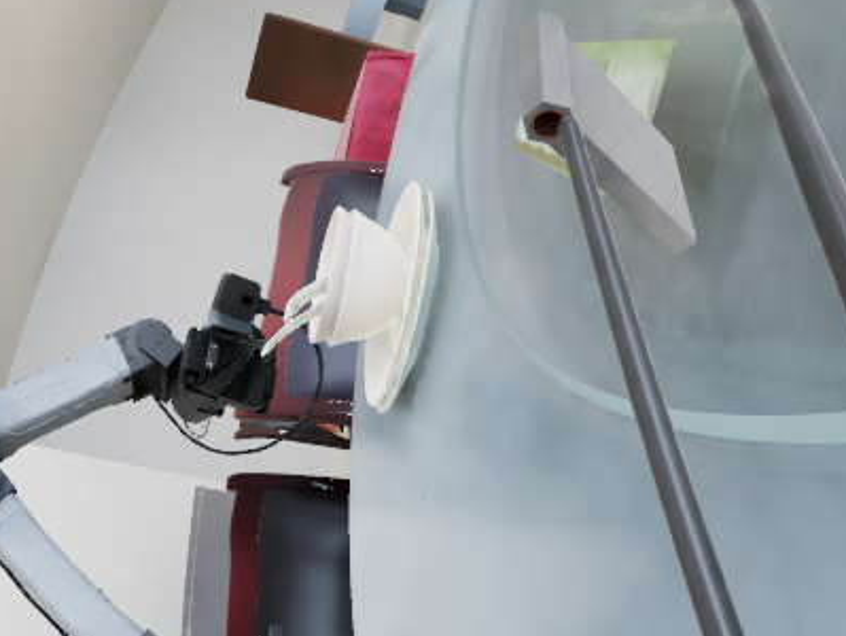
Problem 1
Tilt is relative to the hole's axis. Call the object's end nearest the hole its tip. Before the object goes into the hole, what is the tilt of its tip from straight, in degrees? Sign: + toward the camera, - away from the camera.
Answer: +9.6°

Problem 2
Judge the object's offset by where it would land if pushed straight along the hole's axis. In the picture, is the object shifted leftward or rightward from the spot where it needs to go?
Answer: It's shifted rightward.

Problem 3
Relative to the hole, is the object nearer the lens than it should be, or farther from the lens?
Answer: Nearer

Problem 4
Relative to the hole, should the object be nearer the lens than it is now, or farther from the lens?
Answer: Farther

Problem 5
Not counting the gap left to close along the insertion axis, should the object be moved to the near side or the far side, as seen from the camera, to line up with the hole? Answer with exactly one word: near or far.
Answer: far

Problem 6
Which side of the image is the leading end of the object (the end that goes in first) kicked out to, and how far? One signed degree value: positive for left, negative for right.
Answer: 6.7°

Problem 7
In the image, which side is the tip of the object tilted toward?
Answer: Left

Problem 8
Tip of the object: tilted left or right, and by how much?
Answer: Left by 6.7°
